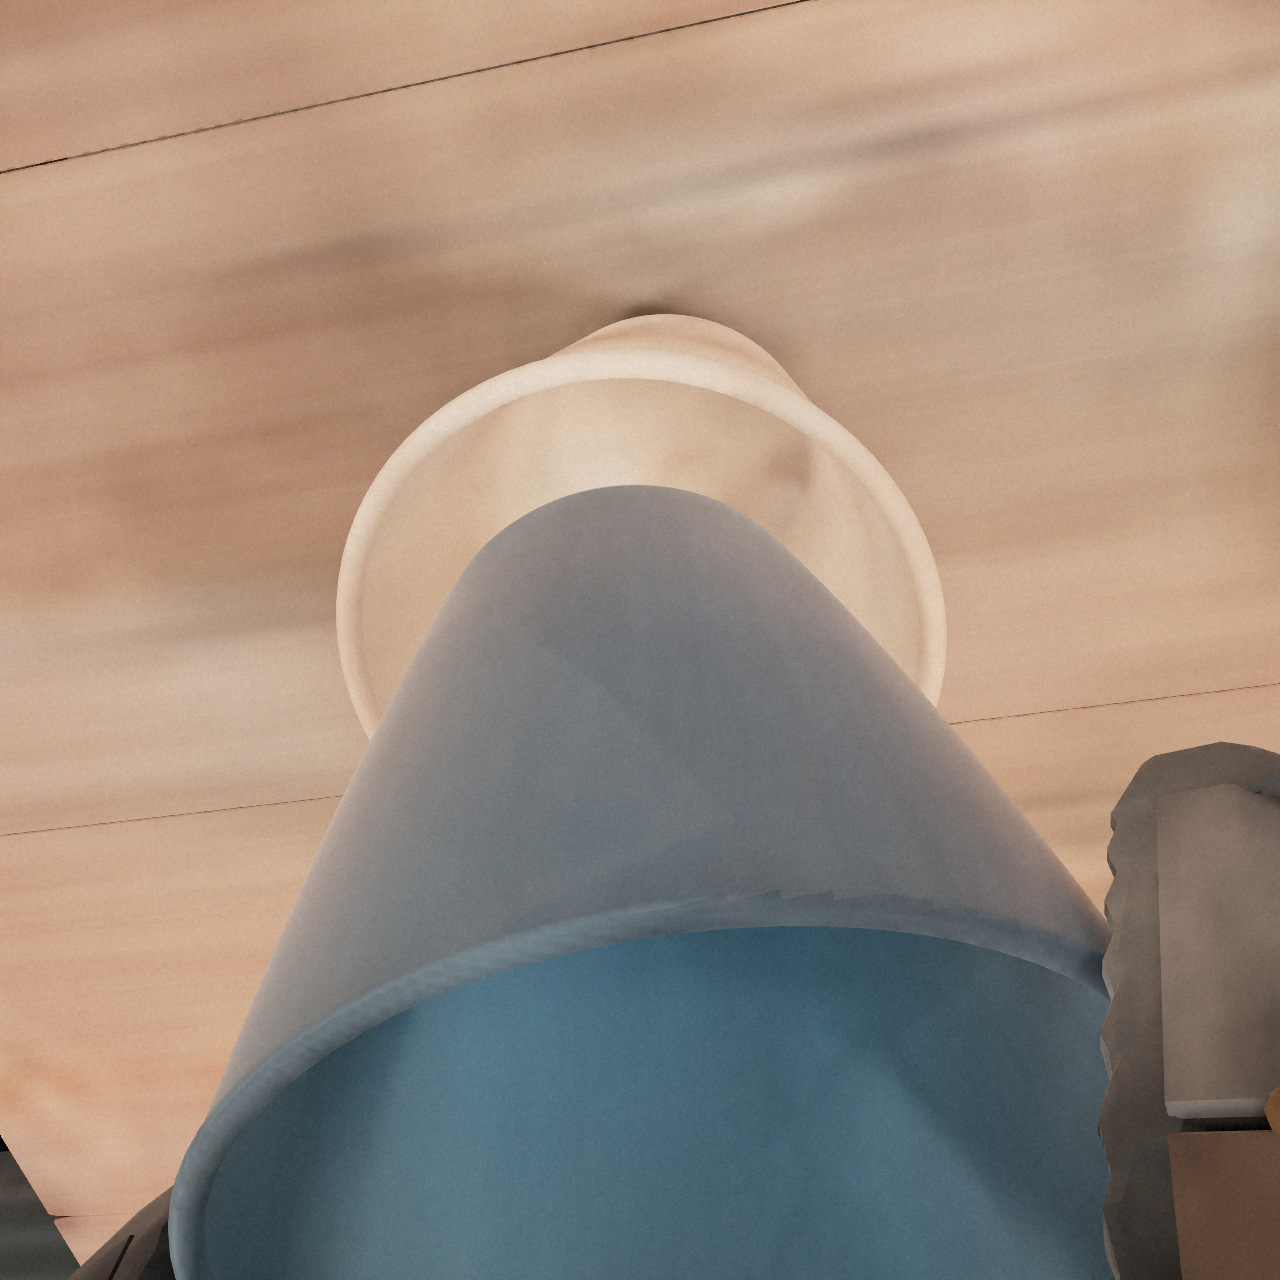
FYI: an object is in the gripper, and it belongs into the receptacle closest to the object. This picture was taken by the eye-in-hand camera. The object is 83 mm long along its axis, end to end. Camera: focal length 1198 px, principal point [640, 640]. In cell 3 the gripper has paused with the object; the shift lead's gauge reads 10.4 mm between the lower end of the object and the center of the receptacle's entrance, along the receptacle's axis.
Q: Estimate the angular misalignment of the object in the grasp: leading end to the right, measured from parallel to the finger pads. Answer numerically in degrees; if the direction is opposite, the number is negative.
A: 0
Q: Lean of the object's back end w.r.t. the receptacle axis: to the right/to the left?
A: right
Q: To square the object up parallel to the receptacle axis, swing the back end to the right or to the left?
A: left
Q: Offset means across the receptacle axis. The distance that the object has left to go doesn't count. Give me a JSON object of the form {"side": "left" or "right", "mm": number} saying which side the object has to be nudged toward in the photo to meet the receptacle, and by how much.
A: {"side": "right", "mm": 1.7}
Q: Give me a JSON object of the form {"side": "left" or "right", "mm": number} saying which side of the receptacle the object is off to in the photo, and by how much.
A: {"side": "left", "mm": 1.7}
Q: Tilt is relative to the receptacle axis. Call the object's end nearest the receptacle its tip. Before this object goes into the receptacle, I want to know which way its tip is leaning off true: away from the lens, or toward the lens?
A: Toward the lens
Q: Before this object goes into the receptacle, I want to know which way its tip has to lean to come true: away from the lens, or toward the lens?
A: Away from the lens
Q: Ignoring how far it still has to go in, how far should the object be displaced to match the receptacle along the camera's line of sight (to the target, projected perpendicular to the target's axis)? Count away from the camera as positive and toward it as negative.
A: +9.5 mm
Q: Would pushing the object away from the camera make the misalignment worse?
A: No
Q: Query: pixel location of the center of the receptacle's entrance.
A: [635, 663]
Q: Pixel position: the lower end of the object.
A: [627, 637]
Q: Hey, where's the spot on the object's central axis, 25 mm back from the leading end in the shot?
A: [645, 763]
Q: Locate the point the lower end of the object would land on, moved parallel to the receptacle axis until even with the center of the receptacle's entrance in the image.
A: [634, 603]
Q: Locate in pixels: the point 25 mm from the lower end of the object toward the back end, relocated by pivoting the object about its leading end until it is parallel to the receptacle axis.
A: [608, 737]
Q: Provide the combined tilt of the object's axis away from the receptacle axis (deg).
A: 13
